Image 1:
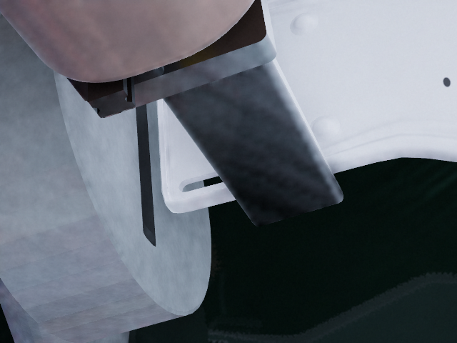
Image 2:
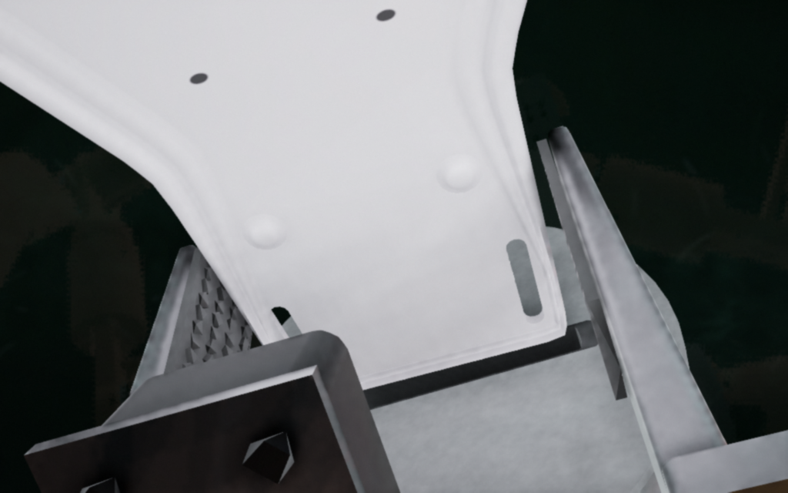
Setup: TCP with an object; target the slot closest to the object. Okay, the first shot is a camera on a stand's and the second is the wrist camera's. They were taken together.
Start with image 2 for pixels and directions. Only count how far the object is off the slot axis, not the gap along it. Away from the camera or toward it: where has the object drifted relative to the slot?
Toward it
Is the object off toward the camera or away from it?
toward
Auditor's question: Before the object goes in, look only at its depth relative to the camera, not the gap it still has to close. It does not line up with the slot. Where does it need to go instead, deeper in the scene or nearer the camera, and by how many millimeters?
Deeper in the scene, 2.3 mm
